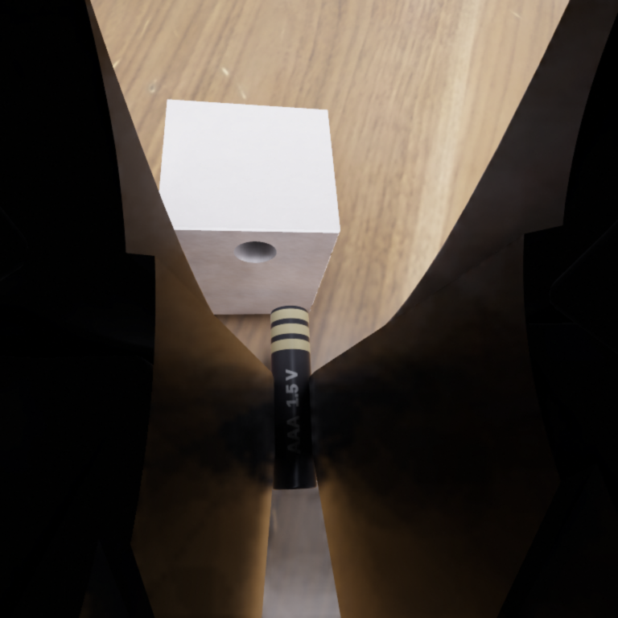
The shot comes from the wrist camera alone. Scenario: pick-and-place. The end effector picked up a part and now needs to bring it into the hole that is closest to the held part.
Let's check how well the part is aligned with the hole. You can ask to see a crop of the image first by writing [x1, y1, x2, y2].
[150, 190, 430, 470]
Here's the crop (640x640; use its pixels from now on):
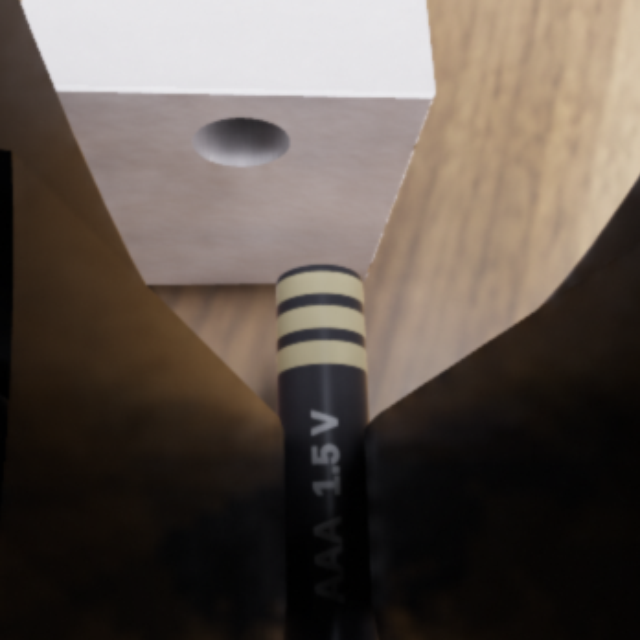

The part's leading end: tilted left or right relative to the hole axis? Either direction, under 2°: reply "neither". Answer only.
neither

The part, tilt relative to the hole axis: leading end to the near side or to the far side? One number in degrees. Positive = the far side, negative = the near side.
1.3

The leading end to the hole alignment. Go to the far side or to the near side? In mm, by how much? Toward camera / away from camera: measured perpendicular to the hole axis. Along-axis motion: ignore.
6.3 mm to the near side

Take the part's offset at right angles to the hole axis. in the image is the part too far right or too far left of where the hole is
too far right

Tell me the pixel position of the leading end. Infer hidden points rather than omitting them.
(319,272)

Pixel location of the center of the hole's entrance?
(241,143)

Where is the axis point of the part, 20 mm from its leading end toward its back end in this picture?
(324,439)

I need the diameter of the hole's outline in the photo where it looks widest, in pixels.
98

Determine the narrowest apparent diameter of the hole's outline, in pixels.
48

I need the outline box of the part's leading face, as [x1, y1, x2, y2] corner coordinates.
[275, 254, 362, 288]

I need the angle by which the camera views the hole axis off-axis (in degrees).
60.4

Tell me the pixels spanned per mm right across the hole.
8.6

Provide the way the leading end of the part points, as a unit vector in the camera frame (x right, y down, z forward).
[-0.05, -0.92, 0.39]

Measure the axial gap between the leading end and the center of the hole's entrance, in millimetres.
14.0

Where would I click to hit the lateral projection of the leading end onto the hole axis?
(243,253)

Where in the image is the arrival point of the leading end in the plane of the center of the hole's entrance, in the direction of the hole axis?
(314,167)
